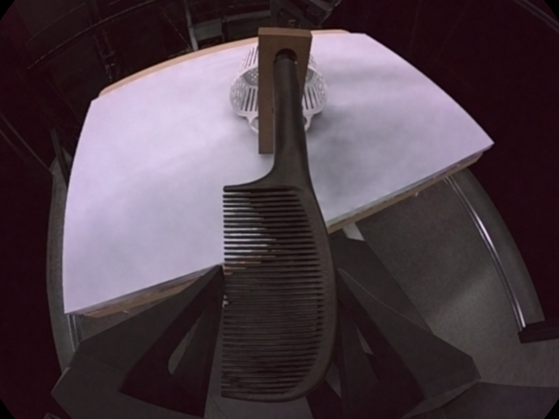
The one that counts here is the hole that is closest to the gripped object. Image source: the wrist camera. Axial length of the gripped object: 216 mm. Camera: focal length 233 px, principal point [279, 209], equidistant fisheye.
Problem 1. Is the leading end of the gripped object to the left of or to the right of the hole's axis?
left
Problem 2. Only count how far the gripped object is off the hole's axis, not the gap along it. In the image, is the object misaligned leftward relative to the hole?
Yes
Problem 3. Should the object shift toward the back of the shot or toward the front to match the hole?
Toward the back
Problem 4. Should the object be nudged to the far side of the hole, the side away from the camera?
Yes
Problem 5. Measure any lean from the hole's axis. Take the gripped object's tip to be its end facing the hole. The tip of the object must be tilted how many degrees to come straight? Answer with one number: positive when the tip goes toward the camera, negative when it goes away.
-4.3°
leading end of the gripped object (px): [284, 63]
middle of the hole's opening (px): [286, 58]
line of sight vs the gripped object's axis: 31.2 deg
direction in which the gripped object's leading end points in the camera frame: [-0.03, -0.92, 0.39]
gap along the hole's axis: 27.4 mm
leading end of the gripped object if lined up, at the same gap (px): [287, 71]
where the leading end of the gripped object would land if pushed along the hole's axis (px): [283, 50]
